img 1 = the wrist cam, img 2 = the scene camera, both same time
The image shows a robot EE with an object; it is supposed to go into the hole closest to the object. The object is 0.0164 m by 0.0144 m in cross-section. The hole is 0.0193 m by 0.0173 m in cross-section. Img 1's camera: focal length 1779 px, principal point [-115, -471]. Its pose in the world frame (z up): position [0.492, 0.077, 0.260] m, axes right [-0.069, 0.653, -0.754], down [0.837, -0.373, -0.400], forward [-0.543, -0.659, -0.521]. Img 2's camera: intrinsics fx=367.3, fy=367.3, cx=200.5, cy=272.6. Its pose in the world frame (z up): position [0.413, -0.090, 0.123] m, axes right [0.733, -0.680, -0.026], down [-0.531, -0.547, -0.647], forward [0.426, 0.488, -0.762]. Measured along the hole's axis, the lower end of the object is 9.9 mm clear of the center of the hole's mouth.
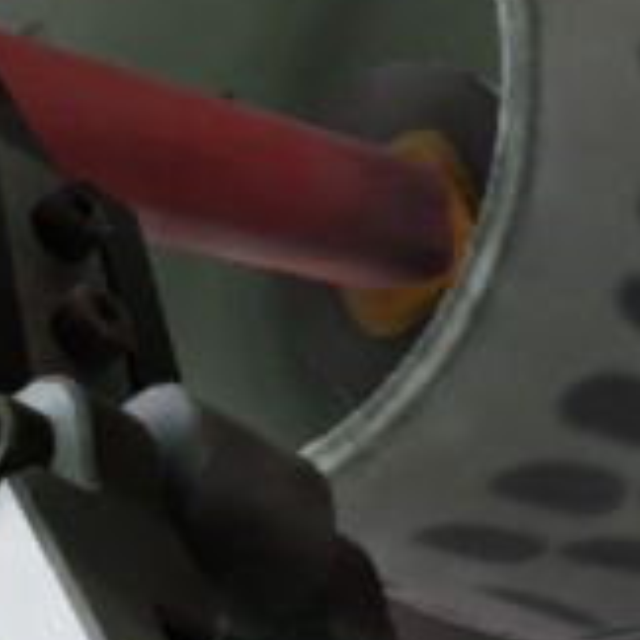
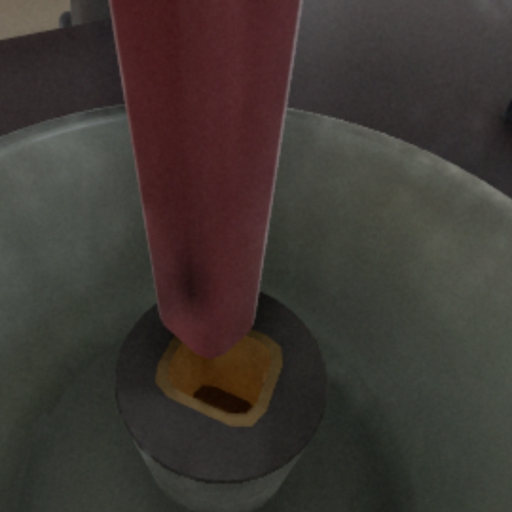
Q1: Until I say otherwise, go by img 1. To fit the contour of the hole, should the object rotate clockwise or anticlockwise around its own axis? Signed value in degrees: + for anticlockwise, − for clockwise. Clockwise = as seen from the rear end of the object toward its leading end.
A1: +20
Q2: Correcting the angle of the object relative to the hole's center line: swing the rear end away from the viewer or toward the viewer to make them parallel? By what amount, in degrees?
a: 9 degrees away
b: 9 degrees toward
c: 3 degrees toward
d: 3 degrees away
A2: d
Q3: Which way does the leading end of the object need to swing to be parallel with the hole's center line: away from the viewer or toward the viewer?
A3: toward
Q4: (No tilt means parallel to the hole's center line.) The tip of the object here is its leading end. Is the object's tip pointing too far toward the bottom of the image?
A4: No
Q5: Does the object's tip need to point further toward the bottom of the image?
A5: Yes
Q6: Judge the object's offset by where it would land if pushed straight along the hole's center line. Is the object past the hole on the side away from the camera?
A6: No
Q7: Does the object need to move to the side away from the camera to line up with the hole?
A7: Yes
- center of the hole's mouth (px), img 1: [402, 230]
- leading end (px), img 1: [392, 224]
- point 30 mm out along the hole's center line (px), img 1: [253, 182]
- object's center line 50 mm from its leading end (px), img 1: [130, 153]
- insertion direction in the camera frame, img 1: [0.75, 0.40, 0.52]
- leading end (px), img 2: [206, 316]
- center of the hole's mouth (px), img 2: [219, 364]
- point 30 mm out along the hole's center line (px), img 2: [222, 269]
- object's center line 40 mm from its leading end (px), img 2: [204, 111]
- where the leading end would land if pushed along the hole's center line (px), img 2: [207, 342]
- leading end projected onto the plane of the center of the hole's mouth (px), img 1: [440, 239]
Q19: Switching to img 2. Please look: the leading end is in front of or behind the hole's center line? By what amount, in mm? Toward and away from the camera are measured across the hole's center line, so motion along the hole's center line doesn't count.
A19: behind, 5 mm
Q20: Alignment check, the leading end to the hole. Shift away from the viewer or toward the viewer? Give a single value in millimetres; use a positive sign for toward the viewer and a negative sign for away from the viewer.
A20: +5
